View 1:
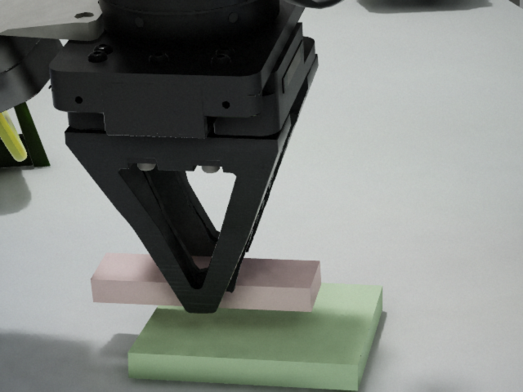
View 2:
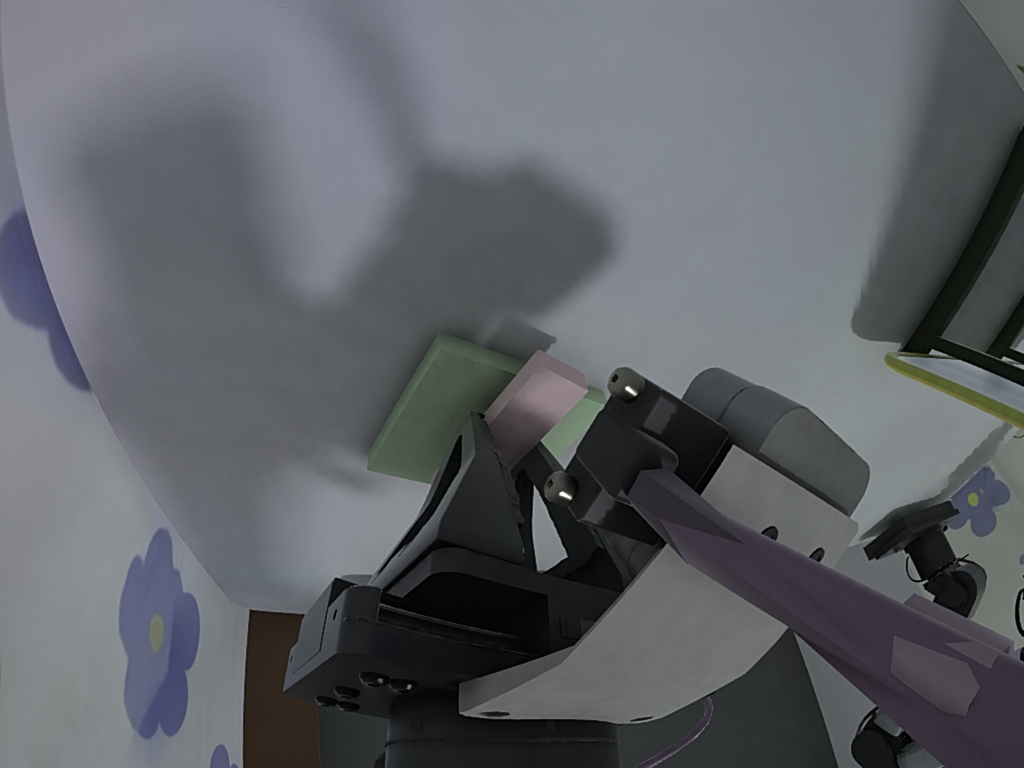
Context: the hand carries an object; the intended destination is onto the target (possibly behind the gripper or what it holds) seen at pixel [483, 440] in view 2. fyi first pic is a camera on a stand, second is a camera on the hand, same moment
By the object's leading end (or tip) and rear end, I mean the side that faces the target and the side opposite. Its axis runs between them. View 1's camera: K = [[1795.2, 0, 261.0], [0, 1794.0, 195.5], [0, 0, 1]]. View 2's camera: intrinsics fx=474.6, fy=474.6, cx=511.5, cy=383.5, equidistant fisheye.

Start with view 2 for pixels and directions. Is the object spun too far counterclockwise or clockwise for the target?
Clockwise

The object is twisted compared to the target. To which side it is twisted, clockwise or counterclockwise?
Clockwise

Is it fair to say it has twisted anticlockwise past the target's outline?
No

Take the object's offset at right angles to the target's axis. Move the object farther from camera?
Yes

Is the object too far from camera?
No

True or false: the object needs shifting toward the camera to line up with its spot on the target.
False

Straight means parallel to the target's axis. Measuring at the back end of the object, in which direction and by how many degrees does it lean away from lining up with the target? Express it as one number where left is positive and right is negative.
+6.6°

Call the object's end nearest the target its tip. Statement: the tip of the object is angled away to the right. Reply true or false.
true

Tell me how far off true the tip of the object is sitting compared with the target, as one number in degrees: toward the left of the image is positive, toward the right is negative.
-6.6°

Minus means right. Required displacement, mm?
7.2 mm

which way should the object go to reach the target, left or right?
left

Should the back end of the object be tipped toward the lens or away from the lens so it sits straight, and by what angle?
Away from the lens, 6.7°

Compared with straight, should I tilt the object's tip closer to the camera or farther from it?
Closer to the camera.
